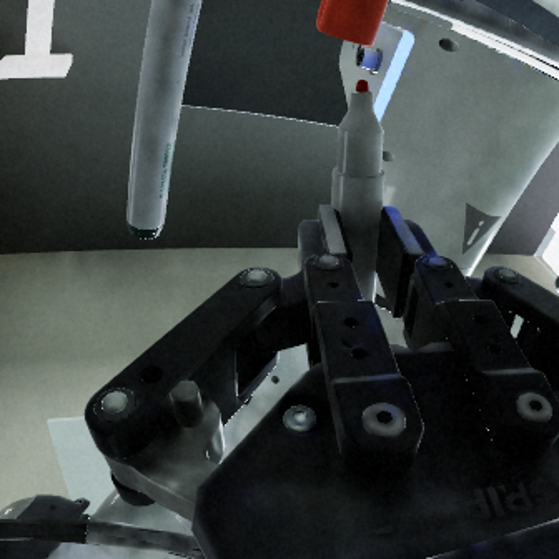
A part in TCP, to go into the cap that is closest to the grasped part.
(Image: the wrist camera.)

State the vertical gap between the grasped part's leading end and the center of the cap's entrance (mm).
12 mm

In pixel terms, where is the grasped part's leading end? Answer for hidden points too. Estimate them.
(362, 79)

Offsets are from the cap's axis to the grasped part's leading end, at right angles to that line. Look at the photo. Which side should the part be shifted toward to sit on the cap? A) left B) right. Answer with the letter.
A

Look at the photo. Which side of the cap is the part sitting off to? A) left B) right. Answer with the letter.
B

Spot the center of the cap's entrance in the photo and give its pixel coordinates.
(345, 37)

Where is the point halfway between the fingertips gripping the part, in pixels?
(353, 231)

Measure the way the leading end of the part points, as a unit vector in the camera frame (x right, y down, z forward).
[0.00, -0.84, -0.55]

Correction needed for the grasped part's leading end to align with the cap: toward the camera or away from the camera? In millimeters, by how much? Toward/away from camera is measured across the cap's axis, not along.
Unclear from this view: somewhere between 13 mm toward and 11 mm away. A closer look or another angle would help.

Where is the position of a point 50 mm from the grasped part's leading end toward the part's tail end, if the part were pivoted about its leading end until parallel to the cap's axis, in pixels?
(318, 213)

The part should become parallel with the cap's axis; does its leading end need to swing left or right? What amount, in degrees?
right, 15°

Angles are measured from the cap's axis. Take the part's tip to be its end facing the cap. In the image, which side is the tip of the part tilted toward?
Left

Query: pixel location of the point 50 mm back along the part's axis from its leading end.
(355, 226)

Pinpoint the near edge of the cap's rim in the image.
(343, 39)

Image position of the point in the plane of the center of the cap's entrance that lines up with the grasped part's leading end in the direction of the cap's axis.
(373, 45)

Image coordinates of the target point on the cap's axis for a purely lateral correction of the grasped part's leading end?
(334, 73)
